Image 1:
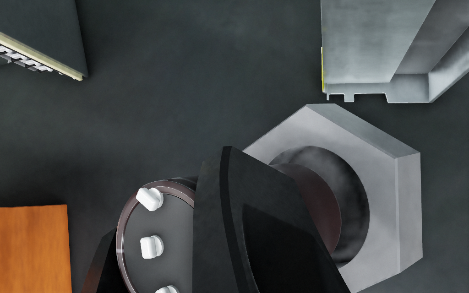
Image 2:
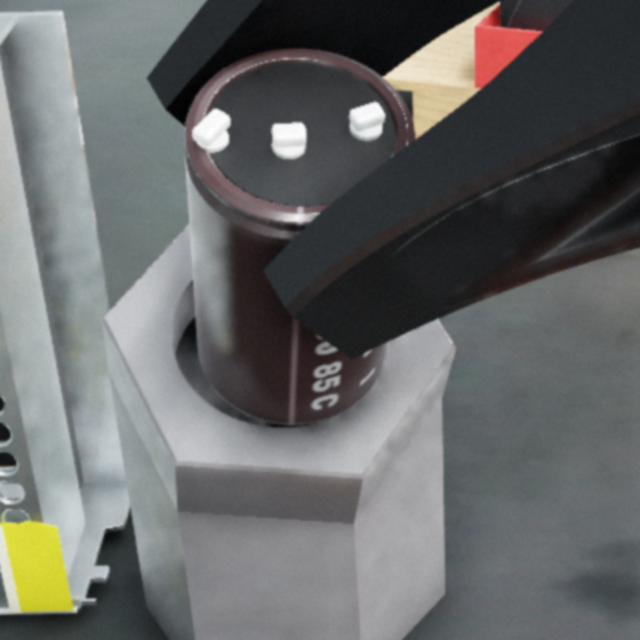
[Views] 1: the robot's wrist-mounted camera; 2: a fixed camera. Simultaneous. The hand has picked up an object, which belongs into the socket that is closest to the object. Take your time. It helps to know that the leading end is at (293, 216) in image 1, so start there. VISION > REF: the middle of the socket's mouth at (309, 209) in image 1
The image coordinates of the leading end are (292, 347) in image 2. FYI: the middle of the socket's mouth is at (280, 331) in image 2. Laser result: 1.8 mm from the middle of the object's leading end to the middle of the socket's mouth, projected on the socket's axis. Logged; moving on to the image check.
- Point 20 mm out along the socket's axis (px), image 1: (267, 222)
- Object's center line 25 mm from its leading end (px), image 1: (239, 232)
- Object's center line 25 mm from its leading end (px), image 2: (296, 249)
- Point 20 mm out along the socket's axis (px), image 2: (286, 258)
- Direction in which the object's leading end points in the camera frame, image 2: [-0.08, 0.54, 0.84]
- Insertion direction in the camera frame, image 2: [-0.11, 0.52, 0.85]
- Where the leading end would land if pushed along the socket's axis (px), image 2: (291, 353)
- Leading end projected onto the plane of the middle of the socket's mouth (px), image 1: (297, 215)
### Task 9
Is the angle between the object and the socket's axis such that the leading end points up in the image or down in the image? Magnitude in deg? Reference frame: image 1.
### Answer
1° down
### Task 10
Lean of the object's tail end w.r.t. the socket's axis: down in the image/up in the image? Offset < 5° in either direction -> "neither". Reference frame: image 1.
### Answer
neither
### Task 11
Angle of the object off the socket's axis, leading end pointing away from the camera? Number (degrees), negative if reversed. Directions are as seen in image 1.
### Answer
1
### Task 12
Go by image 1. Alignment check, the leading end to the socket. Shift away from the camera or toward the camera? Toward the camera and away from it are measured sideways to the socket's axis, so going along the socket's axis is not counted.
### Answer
Toward
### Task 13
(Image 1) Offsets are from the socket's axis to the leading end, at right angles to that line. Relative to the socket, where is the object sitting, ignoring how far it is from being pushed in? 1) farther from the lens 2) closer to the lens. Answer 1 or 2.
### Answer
1
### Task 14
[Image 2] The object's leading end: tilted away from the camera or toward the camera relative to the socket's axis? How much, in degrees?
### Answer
1° toward
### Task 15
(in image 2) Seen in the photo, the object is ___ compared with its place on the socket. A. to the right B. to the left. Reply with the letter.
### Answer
A
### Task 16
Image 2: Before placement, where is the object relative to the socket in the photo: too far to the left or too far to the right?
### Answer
It's too far to the right.
